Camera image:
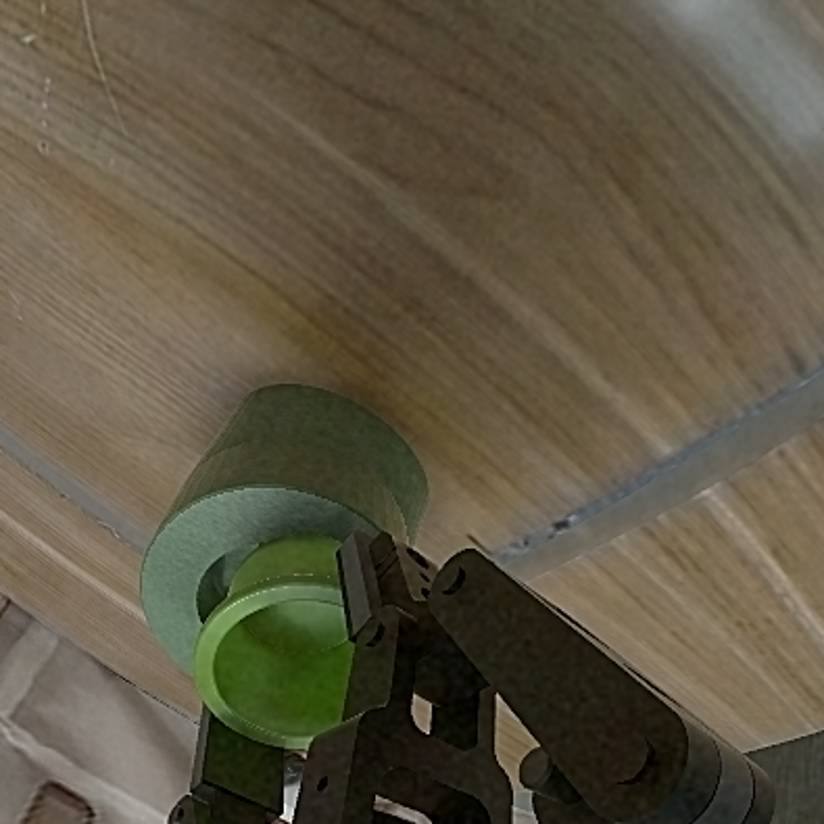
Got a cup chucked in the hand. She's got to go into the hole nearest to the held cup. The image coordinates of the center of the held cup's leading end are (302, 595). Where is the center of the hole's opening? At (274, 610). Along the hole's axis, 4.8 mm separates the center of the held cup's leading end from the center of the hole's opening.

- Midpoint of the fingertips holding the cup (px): (307, 644)
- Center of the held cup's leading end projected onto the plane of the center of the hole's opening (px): (304, 586)
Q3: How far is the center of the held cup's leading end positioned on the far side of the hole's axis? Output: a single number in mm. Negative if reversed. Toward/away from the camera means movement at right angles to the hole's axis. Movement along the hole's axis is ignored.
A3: -10.6
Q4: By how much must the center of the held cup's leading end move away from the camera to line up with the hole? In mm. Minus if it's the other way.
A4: 10.6
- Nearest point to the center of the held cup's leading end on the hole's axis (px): (272, 620)
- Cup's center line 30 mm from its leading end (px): (302, 662)
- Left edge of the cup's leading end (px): (231, 586)
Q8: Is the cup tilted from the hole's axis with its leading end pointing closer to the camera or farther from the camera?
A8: Farther
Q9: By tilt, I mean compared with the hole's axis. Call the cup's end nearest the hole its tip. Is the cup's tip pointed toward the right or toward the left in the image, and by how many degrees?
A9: Toward the left, 4.1°
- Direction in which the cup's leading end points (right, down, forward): [0.01, -0.32, 0.95]
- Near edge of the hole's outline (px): (284, 544)
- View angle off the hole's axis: 38.2°
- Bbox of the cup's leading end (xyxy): [231, 532, 374, 652]
